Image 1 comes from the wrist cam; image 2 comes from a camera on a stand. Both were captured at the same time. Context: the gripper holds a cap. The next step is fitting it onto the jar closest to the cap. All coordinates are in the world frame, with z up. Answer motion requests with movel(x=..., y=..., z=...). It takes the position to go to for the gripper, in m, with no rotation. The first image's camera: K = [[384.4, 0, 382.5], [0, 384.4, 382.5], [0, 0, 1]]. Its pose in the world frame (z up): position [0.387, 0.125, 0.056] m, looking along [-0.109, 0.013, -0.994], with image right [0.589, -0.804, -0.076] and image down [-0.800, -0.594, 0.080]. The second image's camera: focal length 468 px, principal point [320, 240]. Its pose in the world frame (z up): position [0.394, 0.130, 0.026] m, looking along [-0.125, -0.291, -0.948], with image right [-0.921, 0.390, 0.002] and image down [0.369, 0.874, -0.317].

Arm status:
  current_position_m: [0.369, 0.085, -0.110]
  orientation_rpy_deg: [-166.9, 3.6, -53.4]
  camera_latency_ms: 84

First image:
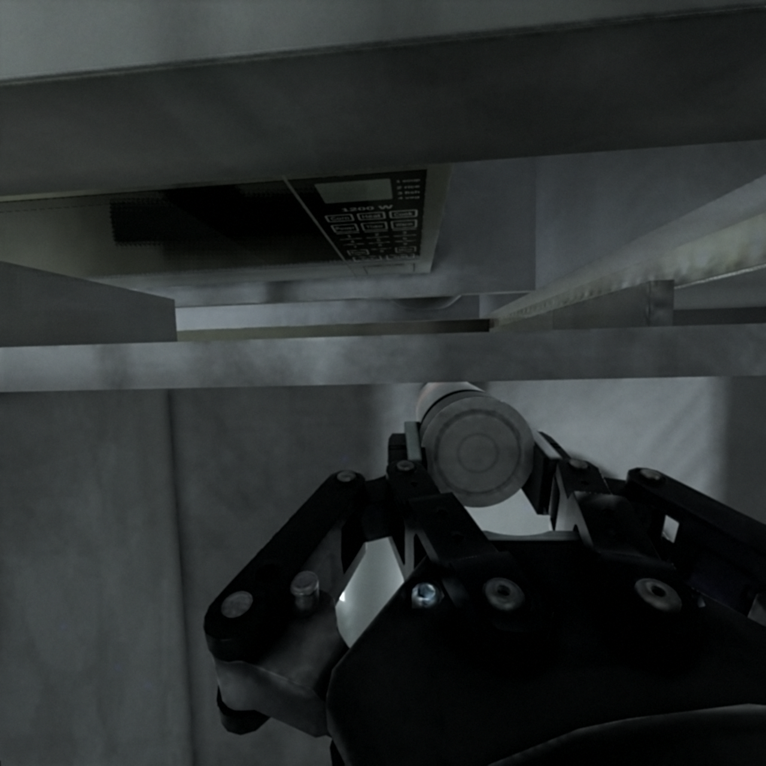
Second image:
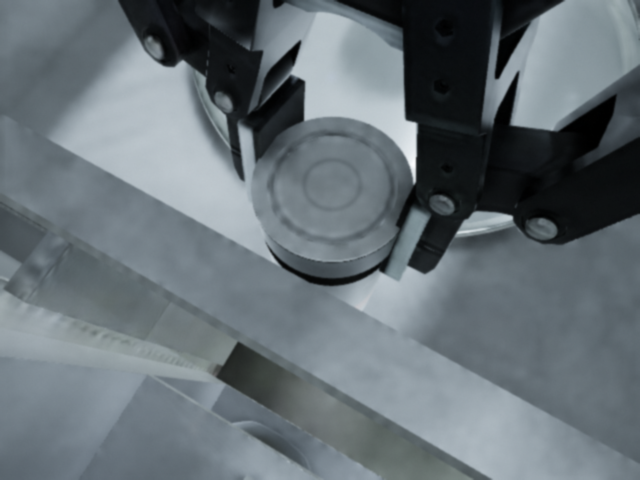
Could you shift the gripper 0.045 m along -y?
movel(x=0.369, y=0.040, z=-0.110)
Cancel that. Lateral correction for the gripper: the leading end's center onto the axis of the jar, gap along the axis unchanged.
movel(x=0.369, y=0.085, z=-0.110)
